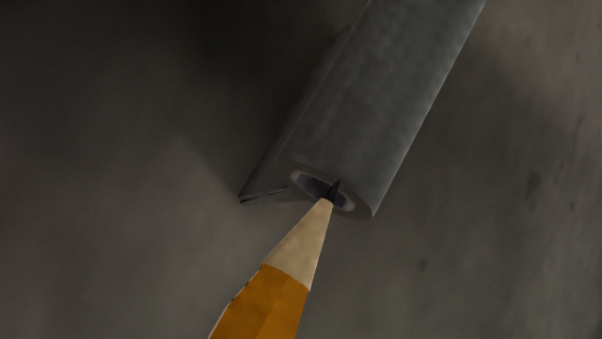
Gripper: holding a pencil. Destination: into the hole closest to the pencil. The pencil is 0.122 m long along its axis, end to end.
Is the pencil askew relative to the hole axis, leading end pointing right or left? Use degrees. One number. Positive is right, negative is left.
0
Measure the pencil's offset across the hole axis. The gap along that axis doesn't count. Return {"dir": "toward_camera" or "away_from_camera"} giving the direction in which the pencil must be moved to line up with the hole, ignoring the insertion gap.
{"dir": "away_from_camera"}
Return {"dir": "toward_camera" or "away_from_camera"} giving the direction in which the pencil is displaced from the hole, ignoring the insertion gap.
{"dir": "toward_camera"}
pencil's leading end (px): (338, 180)
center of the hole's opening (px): (322, 191)
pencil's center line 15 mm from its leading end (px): (263, 315)
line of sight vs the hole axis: 73°
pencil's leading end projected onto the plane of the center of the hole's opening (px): (343, 172)
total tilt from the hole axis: 0°
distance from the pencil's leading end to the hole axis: 9 mm
